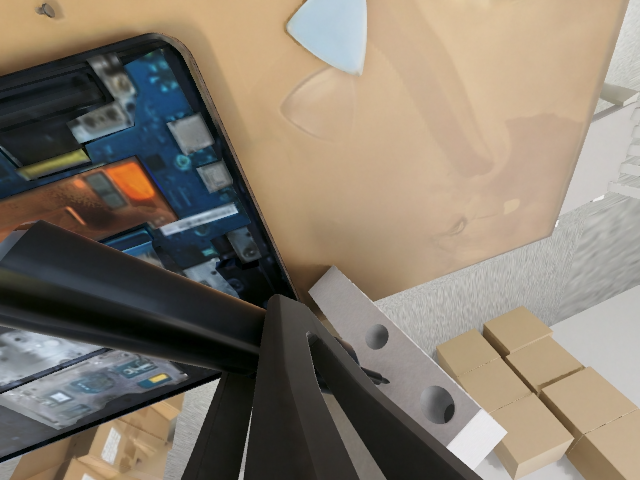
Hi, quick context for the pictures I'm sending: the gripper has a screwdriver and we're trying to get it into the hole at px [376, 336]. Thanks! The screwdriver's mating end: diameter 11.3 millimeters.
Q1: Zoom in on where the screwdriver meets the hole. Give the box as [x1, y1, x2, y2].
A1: [250, 210, 520, 480]
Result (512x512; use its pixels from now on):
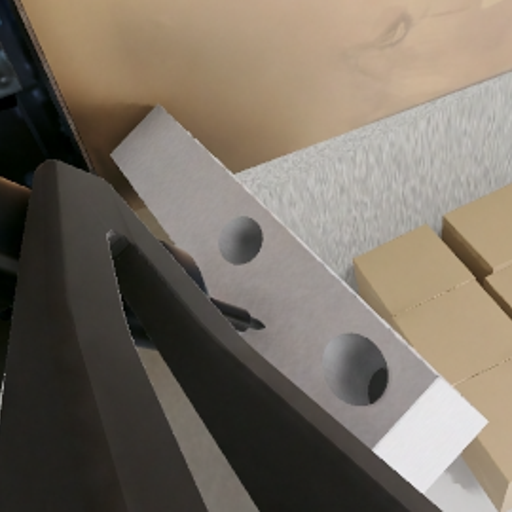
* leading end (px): (263, 326)
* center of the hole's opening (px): (240, 240)
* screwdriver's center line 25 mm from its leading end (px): (203, 308)
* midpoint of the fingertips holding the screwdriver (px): (37, 212)
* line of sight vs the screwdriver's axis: 30 degrees
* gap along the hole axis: 3.9 mm
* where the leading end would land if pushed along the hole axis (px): (271, 331)
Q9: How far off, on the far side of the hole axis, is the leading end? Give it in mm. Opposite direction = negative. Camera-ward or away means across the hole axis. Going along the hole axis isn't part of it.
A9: -20.3
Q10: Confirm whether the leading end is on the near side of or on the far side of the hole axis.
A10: near side
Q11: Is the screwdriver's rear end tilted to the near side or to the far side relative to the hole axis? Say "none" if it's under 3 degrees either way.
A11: none
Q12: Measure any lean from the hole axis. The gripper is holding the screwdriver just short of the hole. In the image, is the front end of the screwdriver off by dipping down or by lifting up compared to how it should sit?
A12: up
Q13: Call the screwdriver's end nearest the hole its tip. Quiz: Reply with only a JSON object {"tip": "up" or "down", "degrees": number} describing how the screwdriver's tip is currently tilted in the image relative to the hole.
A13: {"tip": "up", "degrees": 8}
